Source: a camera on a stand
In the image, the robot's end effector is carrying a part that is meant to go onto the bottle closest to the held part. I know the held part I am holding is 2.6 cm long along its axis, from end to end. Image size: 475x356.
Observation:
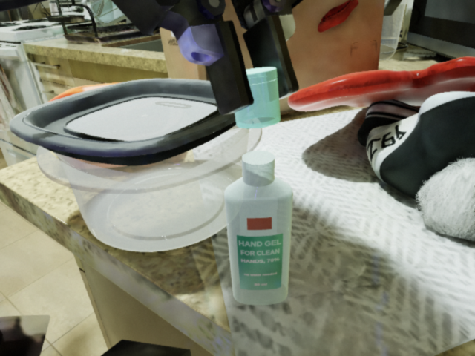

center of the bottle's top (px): [258, 157]
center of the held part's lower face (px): [258, 122]
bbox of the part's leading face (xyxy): [236, 116, 280, 129]
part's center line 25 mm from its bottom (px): [252, 71]
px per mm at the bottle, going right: 1.9
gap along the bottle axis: 19.4 mm
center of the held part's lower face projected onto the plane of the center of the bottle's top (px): [259, 157]
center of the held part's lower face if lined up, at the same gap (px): [257, 122]

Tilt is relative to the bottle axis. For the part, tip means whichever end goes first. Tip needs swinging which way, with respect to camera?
Away from the camera.

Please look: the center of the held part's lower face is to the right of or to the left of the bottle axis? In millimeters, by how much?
right, 0.5 mm

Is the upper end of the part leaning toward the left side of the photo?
Yes

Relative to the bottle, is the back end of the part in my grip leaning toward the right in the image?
No
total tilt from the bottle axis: 8 degrees
